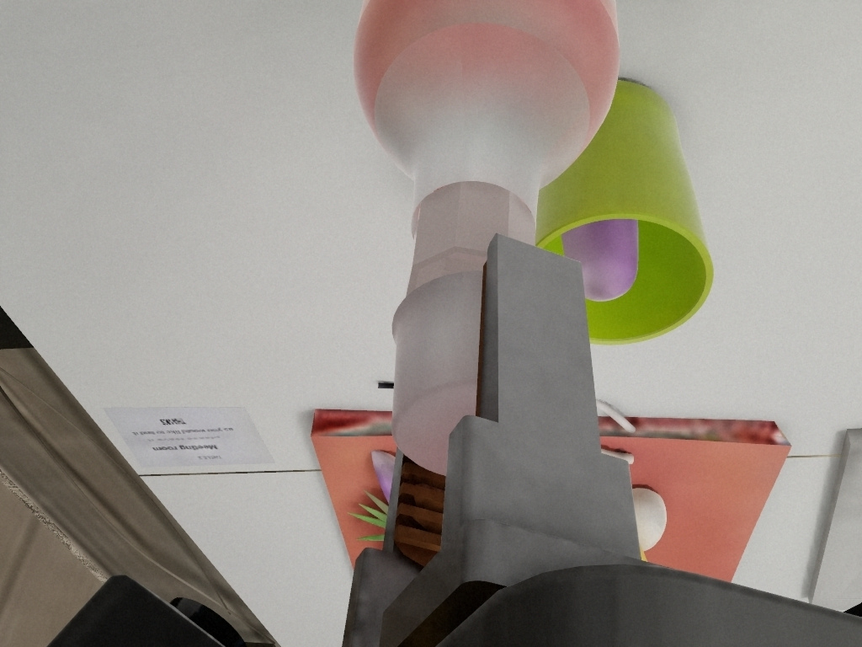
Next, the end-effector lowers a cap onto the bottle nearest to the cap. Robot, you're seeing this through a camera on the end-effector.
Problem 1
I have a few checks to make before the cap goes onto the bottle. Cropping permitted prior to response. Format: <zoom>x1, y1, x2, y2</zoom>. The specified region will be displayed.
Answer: <zoom>380, 180, 620, 420</zoom>
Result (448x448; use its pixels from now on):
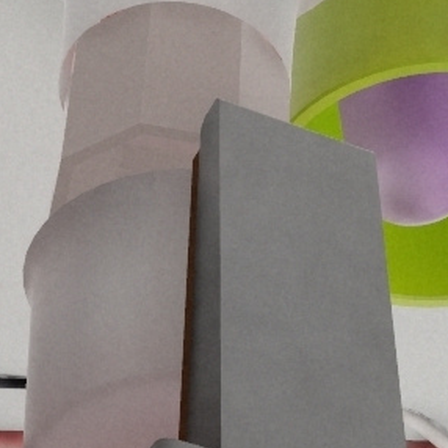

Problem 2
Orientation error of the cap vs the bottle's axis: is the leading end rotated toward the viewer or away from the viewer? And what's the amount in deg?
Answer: toward, 1°

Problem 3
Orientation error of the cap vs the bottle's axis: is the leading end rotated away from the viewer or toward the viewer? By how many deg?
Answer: toward, 1°

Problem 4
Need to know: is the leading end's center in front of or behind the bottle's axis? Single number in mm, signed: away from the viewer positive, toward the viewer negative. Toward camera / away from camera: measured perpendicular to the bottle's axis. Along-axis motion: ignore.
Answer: 0.0

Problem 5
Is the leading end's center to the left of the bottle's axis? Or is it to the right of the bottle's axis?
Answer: right
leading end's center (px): (186, 281)
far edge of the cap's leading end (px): (178, 378)
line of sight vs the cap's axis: 50°
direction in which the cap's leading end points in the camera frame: [0.02, -0.76, 0.64]
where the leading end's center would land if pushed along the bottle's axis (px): (190, 213)
